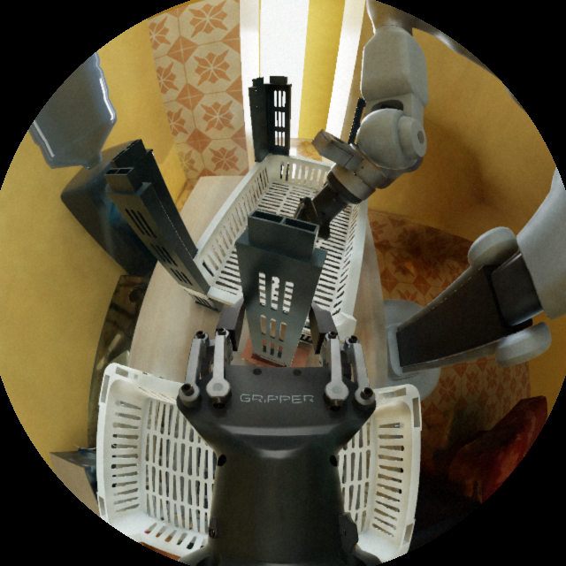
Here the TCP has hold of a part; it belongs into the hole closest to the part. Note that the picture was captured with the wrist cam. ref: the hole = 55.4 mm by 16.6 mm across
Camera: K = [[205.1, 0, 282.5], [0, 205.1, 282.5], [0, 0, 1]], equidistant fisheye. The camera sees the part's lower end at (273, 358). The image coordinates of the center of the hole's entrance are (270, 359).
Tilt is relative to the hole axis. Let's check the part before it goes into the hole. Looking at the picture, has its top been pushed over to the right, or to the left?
Right
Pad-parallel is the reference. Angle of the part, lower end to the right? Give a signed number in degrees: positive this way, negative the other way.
-0.4
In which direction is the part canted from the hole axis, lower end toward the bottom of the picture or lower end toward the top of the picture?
down
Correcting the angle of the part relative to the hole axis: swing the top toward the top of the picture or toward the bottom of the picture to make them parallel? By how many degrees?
down, 12.0 degrees
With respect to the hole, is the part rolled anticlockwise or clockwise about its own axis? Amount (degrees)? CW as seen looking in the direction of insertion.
clockwise, 2.3 degrees
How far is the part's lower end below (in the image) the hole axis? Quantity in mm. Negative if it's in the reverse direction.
0.4
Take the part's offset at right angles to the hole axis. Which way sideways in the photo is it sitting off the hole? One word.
right
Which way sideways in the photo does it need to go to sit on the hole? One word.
left
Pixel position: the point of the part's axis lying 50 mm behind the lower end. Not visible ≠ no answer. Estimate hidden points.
(274, 347)
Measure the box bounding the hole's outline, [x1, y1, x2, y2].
[250, 347, 289, 370]
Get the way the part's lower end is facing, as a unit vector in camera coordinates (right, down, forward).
[-0.06, 0.63, 0.78]
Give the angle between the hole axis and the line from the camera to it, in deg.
5.7 degrees
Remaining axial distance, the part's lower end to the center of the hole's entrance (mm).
Unclear from nearly end-on: about 0 to 24 mm. A side view would settle it.
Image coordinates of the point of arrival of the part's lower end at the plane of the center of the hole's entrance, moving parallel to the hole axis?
(273, 359)
